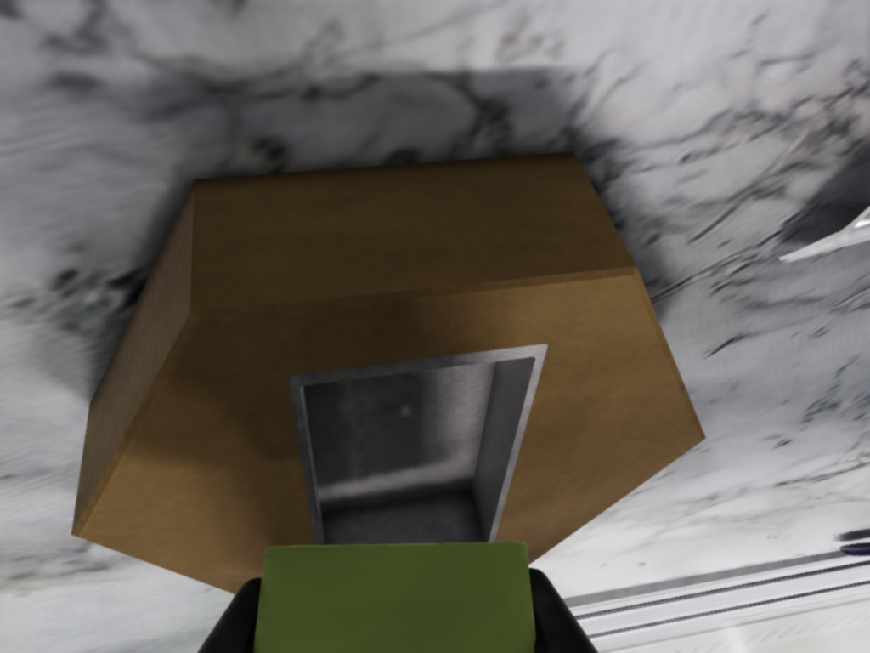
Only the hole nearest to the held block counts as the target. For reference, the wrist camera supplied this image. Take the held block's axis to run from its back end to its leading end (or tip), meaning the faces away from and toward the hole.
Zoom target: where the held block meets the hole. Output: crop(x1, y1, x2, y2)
crop(160, 123, 690, 653)
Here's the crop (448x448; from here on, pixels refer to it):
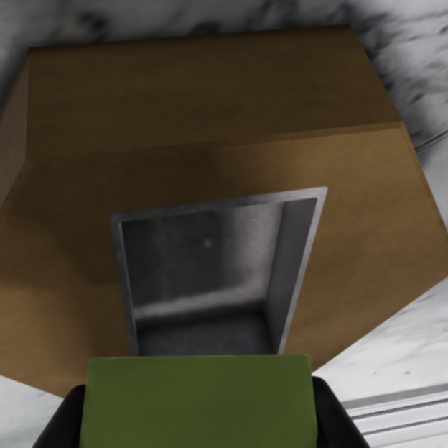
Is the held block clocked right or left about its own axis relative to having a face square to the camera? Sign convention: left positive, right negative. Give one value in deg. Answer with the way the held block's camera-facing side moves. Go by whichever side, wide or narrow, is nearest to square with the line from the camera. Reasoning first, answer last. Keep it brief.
Across its leading end, its midline runs from (115, 414) to (286, 411)
Square to the camera, that would run from (115, 414) to (286, 411)
So it's rolled about 0°
So: 0
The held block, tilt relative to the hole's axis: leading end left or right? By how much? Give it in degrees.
10 deg right
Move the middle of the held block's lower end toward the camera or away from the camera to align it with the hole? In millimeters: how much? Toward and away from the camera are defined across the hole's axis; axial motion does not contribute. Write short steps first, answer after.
Leading end at (201, 413), hole at (214, 306)
Gap along the axis ≈ 19.4 mm
Pushed straight in, it lands at (186, 319)
Its miss has a component of 6.8 px away from the camera
Scale that way ≈ 2.3 px/mm
Offset = 6.8 / 2.3 = 3.0 mm
So: 3.0 mm toward
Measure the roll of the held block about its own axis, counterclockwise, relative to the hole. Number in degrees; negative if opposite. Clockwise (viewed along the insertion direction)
2
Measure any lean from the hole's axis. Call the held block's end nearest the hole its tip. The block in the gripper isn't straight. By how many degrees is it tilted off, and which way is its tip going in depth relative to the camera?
4°, tip toward the camera
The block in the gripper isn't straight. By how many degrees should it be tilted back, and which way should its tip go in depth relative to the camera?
4°, tip away from the camera
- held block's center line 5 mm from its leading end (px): (201, 441)
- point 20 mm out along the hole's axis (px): (233, 403)
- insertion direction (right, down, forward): [-0.20, -0.74, 0.64]
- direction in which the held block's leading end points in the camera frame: [-0.03, -0.81, 0.59]
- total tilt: 11 deg
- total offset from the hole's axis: 6.9 mm
